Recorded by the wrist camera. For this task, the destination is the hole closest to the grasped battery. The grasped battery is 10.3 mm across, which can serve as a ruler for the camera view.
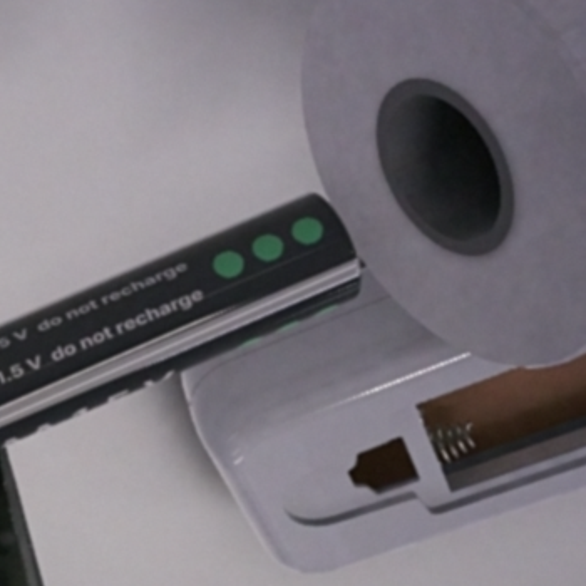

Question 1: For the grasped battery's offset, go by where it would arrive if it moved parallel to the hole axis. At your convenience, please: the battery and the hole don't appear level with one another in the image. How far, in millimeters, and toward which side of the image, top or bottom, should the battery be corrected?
Toward the top, 2 mm
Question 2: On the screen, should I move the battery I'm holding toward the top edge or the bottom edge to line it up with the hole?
top
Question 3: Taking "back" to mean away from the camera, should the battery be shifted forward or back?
back
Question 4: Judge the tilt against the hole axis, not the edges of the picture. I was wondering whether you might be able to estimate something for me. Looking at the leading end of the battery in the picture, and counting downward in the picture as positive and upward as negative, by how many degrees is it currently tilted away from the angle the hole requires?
+4°
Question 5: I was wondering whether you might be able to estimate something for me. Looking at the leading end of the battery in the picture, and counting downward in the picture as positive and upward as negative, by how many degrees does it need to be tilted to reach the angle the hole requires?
-4°
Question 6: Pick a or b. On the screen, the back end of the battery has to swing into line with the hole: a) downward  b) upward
a
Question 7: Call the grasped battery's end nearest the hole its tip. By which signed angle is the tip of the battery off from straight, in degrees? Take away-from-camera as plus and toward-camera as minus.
-10°
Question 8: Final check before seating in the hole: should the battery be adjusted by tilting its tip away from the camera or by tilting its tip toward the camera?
It should be adjusted by tilting its tip 10° away from the camera.
